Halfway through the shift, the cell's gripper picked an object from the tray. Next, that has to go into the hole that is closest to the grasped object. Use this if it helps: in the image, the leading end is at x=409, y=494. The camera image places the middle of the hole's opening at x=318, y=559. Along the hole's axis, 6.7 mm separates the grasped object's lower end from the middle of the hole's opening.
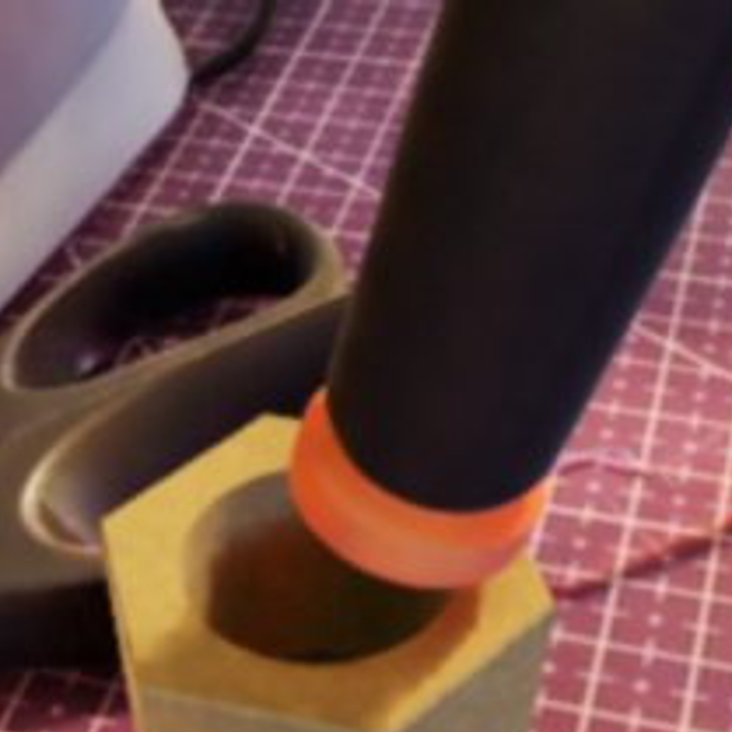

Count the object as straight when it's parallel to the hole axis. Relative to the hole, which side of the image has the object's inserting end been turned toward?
Left
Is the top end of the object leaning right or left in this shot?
Right.
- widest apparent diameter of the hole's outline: 280 px
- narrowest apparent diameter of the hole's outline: 198 px
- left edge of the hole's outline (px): x=179, y=556
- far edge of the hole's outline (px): x=324, y=465
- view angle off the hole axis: 46°
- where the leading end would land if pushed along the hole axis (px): x=404, y=560
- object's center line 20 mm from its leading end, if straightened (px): x=428, y=244
